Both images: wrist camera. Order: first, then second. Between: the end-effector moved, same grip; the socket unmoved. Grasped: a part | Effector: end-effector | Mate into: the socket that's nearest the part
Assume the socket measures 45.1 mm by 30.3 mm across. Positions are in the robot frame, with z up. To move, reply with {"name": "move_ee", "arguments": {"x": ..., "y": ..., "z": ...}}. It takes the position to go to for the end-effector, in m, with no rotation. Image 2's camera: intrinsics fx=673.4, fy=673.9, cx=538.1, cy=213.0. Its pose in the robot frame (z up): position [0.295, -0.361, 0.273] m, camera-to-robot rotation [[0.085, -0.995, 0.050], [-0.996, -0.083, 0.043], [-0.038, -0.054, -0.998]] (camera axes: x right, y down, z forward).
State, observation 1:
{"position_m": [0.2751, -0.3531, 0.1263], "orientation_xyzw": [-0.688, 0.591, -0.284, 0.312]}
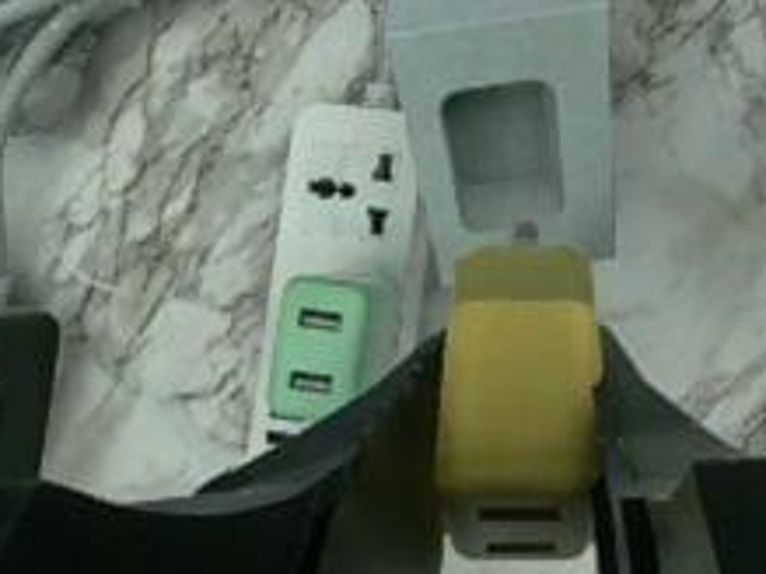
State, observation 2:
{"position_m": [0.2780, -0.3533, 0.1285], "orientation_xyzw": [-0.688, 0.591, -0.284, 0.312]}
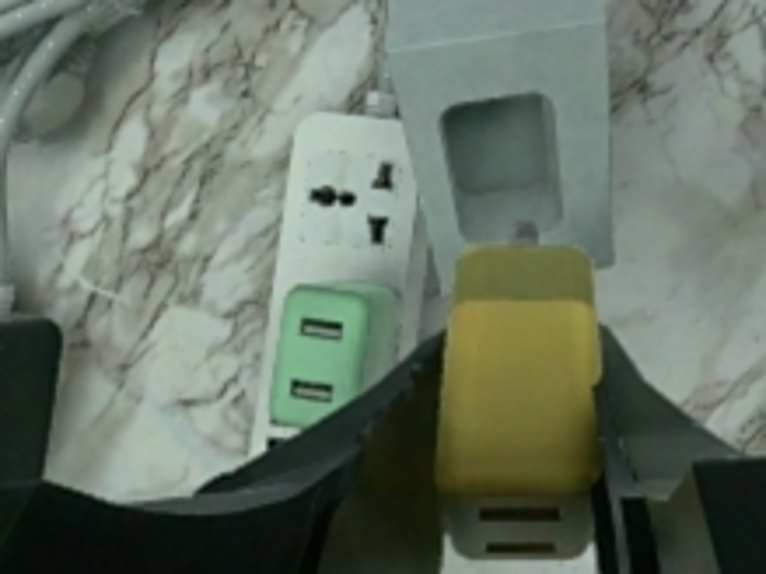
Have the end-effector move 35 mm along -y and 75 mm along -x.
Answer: {"name": "move_ee", "arguments": {"x": 0.2030, "y": -0.3883, "z": 0.1285}}
